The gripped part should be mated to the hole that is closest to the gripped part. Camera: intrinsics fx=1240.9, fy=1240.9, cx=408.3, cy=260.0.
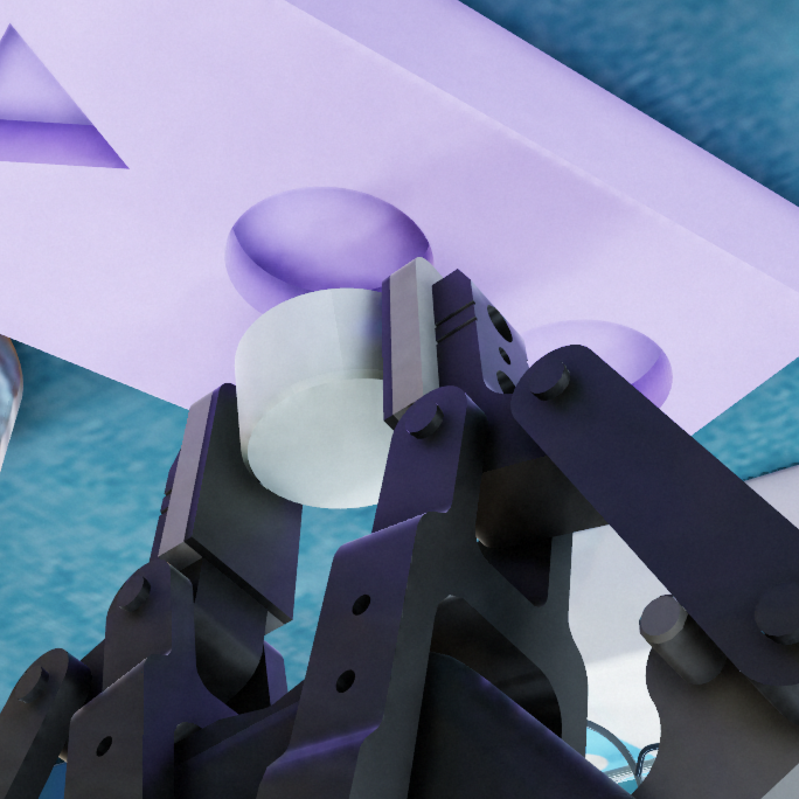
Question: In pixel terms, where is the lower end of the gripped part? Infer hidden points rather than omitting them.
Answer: (338, 360)

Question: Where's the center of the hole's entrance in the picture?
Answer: (329, 265)

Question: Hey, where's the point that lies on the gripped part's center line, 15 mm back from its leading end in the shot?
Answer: (349, 431)

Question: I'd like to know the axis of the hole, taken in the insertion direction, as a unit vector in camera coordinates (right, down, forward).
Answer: [0.00, -0.69, 0.72]

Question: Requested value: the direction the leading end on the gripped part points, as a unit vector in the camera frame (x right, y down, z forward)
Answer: [-0.15, -0.68, 0.72]

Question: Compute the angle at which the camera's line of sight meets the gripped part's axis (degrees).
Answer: 48°

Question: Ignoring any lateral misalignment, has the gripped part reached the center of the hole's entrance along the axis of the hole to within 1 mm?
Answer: no

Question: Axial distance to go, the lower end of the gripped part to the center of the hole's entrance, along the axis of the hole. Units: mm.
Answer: 20.5 mm

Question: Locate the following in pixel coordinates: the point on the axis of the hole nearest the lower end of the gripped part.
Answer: (323, 351)

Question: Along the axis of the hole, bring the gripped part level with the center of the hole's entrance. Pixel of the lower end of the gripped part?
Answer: (343, 274)

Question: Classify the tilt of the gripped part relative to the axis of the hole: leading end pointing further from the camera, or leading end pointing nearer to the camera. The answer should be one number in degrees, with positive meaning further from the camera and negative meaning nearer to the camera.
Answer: 1

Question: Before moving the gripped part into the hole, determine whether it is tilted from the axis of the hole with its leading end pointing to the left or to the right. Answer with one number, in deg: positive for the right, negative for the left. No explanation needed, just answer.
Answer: -9

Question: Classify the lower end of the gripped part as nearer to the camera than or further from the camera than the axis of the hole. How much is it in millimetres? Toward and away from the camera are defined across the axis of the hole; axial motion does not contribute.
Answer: further, 2.0 mm
